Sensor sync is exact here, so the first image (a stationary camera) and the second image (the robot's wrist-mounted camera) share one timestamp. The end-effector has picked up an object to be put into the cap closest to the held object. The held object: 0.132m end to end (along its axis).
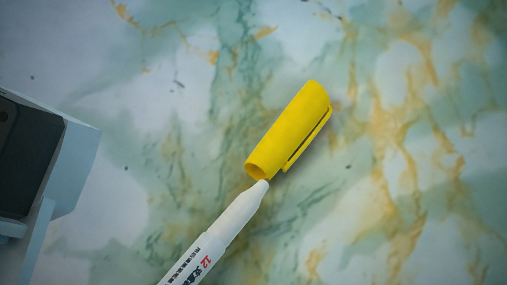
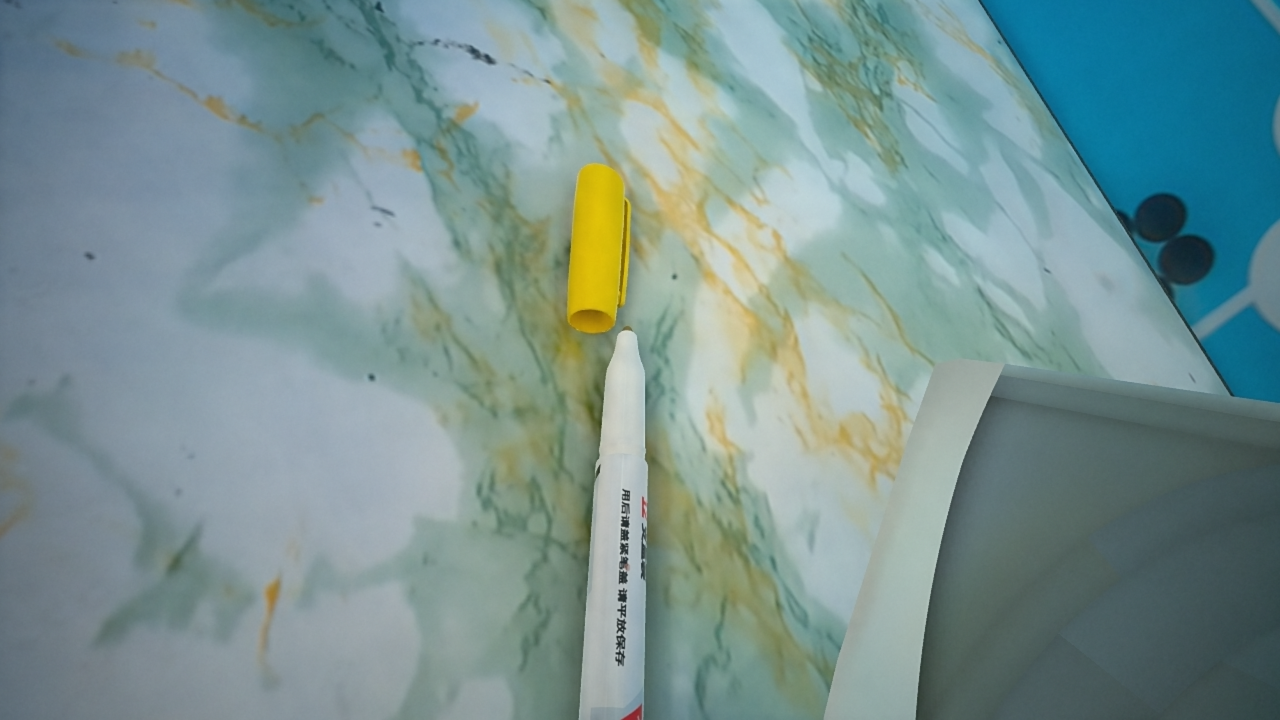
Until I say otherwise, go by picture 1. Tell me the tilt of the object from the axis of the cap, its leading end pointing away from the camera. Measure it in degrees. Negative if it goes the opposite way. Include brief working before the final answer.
Leading end at (268, 178)
30 mm back along its center line: (218, 237)
If it were straight, that would be at (219, 240)
The difference has a component of 1.6 px toward the camera
At about 1.22 px/mm, that's 1.6 / 1.22 = 1.3 mm
Its tail end leans asin(1.3 / 30) = 2° that way, so its leading end points away from the camera
Final answer: 2

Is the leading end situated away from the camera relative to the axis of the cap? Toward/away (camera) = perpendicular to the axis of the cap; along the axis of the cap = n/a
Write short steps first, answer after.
Picture 1: leading end at (268, 178), cap at (256, 172)
Picture 2: leading end at (627, 326), cap at (591, 321)
Let g be the gap along the axis, d the offset away from picture 1's camera, and s the offset to the right in picture 1
s ≈ 4.7 mm
In picture 1 it looks -1.0 mm out along the axis: 0.89 g + 0.45 d = -1.0
In picture 2 it looks 7.9 mm across the axis (right is positive): -0.6 d + 0.8 s = 7.9
Solving: g = 2.4 mm, d = -6.9 mm
Final answer: no
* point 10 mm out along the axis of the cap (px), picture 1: (240, 192)
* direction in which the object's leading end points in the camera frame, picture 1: [0.57, -0.65, 0.50]
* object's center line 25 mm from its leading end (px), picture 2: (623, 428)
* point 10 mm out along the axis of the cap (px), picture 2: (588, 360)
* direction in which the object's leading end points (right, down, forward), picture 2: [0.02, -0.84, 0.55]
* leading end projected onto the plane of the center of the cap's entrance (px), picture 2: (627, 317)
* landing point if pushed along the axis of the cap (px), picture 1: (272, 174)

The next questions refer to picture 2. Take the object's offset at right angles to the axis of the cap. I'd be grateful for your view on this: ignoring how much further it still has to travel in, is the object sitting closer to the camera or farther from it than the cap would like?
closer

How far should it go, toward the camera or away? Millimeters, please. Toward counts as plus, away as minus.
-2.5 mm
